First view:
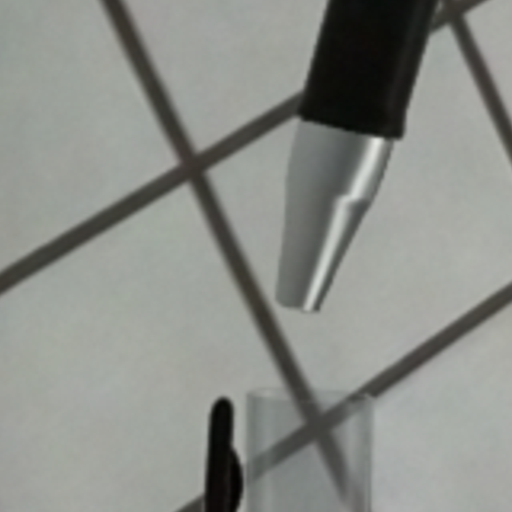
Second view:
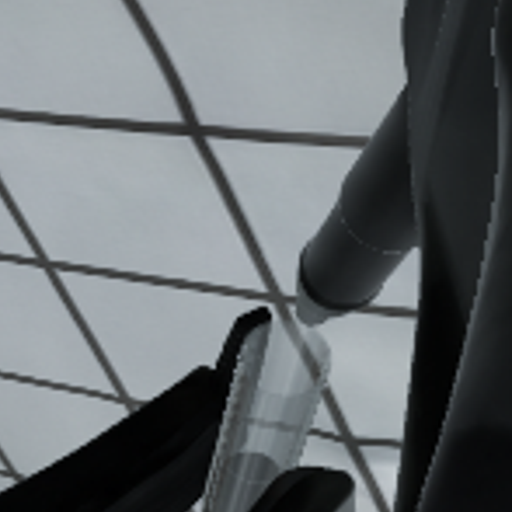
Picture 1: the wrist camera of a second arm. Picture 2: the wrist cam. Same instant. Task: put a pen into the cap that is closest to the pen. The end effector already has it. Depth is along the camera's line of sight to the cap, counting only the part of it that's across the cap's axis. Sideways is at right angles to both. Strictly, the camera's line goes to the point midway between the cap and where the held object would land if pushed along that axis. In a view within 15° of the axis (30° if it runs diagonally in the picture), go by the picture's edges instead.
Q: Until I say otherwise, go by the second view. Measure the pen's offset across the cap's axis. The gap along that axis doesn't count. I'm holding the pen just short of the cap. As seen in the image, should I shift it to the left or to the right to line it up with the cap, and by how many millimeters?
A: To the left, 1.1 mm

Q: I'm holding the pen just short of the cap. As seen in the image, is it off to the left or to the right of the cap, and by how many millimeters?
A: To the right, 1.1 mm

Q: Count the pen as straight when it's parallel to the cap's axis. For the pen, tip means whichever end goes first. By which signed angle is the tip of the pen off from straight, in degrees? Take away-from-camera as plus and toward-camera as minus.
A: +14°

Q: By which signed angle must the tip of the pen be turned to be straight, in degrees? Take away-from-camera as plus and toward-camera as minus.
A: -14°

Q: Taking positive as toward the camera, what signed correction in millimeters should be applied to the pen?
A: +2.4 mm

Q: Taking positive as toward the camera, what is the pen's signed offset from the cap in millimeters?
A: -2.4 mm

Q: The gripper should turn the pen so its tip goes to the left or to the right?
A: So the tip goes to the right.

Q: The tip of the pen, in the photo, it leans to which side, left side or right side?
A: left

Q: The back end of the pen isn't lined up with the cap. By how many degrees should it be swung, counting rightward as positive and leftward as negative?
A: -6°
